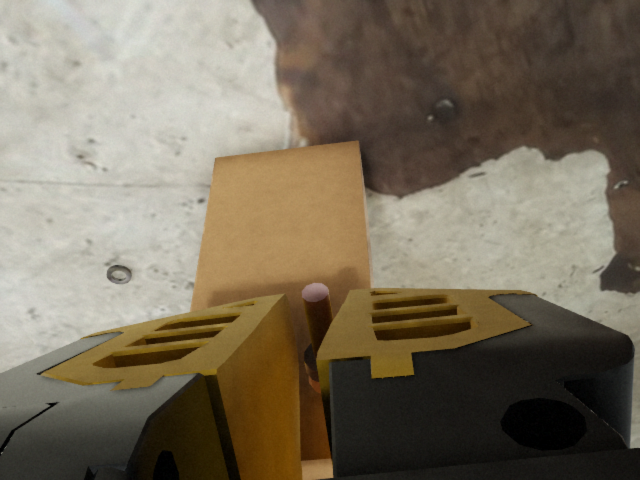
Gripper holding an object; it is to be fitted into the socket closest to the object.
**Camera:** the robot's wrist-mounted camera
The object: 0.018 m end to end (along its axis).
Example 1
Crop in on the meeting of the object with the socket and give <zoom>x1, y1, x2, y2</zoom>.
<zoom>220, 270, 400, 450</zoom>
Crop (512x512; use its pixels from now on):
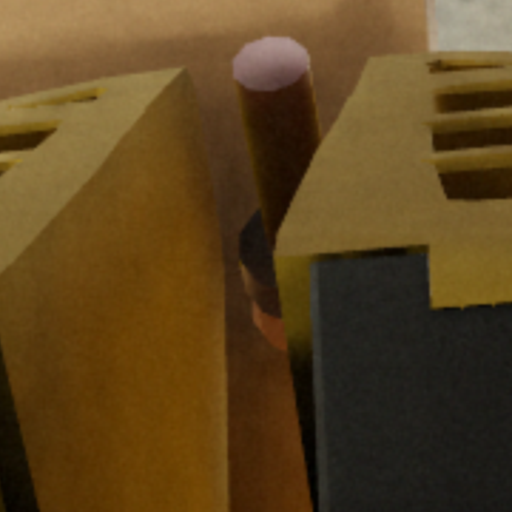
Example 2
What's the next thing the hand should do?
Tilt the object's rear end 3° closer to the camera, pivoting on its leading end. Shift the object 0.5 mm right. Then push it straight in.
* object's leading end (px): (309, 271)
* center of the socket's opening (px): (323, 297)
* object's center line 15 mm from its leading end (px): (274, 103)
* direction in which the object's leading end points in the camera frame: [0.14, 0.76, 0.63]
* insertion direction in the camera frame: [0.14, 0.73, 0.67]
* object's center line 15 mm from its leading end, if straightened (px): (276, 114)
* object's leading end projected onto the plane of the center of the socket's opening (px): (314, 297)
